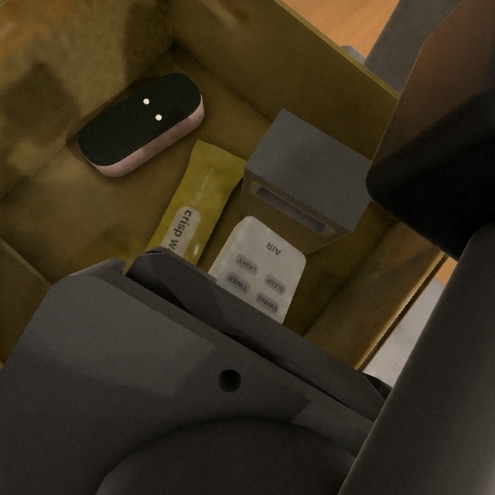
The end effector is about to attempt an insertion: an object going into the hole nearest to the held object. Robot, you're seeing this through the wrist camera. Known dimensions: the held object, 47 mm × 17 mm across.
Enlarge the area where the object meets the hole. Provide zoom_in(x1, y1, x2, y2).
zoom_in(210, 170, 400, 360)
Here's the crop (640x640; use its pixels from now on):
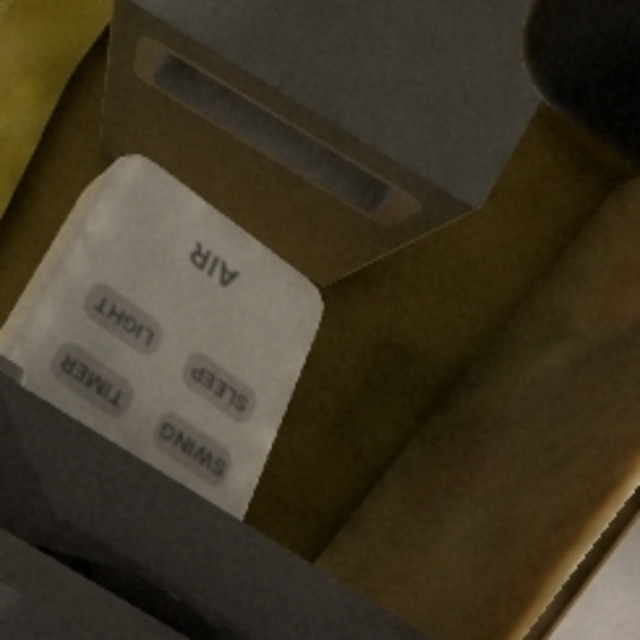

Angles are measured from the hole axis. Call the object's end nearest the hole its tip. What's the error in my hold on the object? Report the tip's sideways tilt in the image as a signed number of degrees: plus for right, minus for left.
-4°

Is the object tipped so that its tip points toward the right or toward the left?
Its tip points toward the left.

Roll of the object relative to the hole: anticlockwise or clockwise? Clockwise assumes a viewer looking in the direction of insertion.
clockwise

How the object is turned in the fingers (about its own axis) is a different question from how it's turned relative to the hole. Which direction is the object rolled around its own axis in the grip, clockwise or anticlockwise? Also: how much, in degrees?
6° clockwise

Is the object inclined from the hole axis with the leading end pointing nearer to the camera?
no

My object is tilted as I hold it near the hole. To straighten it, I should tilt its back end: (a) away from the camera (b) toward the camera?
a

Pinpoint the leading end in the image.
[212, 233]

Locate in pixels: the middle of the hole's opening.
[270, 135]

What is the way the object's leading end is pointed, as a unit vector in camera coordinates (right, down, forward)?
[0.41, -0.76, 0.51]

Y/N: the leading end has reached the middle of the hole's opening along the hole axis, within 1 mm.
no

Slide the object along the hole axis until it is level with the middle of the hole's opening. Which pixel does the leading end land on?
[271, 135]
